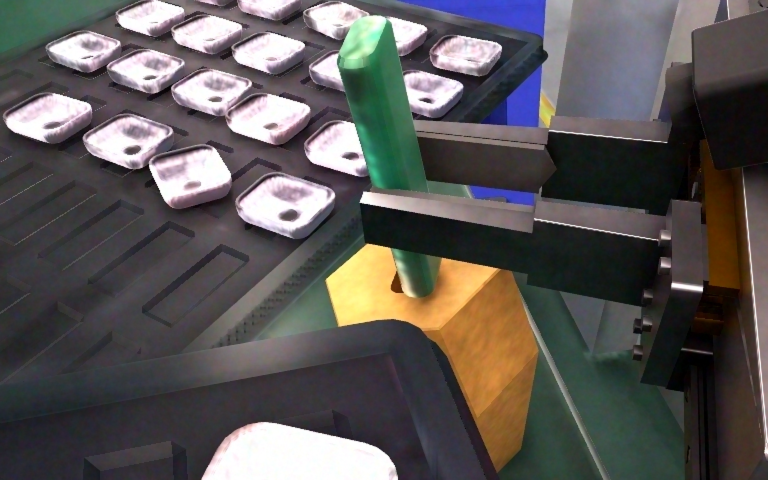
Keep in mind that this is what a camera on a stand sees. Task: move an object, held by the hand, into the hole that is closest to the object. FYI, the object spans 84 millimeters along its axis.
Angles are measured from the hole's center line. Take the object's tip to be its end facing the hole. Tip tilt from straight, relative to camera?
12.7° away from the camera.

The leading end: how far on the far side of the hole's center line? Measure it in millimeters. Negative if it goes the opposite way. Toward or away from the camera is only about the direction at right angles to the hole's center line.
-10.3

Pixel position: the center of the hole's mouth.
(411, 270)

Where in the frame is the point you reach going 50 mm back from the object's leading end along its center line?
(391, 148)

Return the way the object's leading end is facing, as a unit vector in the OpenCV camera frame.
[0.20, 0.68, 0.70]

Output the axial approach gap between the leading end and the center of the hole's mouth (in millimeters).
4.0 mm

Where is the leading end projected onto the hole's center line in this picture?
(407, 260)

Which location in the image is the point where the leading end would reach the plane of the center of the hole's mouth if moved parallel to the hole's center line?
(427, 284)

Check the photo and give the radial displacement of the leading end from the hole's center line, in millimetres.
10.8 mm
